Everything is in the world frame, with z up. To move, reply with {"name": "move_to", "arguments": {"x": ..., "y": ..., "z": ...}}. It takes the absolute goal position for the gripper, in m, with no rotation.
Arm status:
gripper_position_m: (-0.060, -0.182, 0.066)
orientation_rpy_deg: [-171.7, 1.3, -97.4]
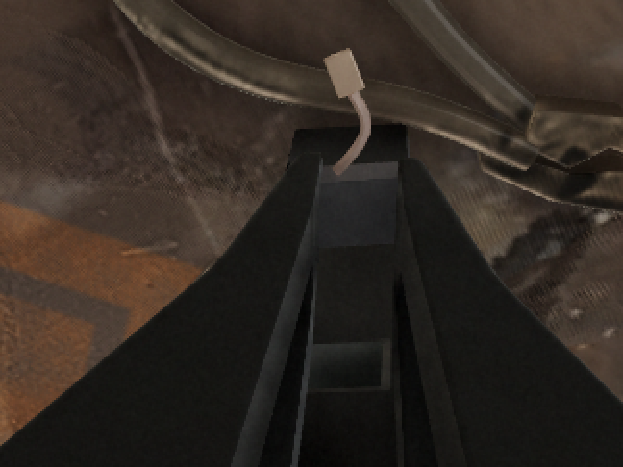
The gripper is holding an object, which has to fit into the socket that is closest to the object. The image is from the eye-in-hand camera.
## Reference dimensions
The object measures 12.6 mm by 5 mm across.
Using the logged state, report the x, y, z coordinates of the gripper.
(-0.060, -0.182, 0.066)

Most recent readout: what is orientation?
[-171.7, 1.3, -97.4]

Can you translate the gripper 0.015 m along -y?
{"name": "move_to", "arguments": {"x": -0.060, "y": -0.197, "z": 0.066}}
